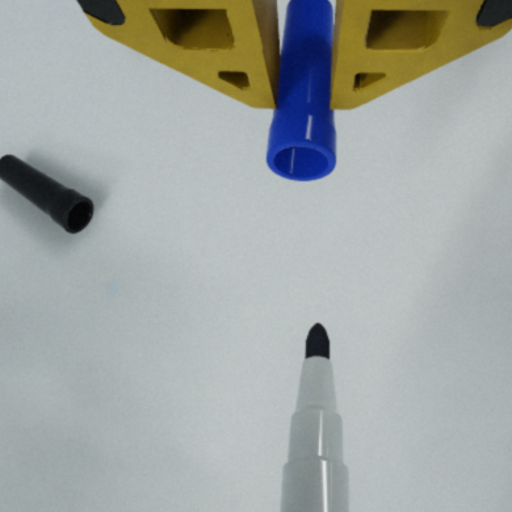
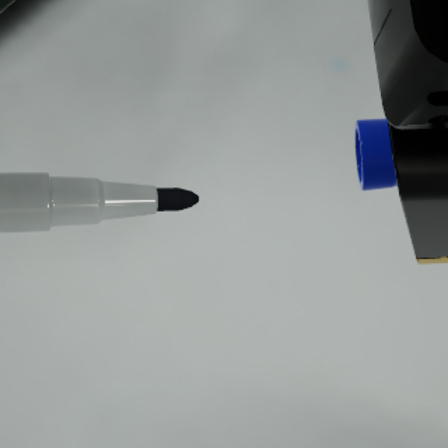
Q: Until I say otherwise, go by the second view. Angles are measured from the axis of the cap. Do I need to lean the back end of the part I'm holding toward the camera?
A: No.

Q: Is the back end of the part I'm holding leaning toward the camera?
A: Yes.

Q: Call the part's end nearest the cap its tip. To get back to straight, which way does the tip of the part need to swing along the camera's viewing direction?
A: Toward the camera

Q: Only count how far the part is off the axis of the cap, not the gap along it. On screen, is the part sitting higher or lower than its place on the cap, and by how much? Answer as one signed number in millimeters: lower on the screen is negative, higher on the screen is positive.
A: -5.4 mm

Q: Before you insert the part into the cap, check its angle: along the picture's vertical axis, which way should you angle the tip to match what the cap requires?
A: Up
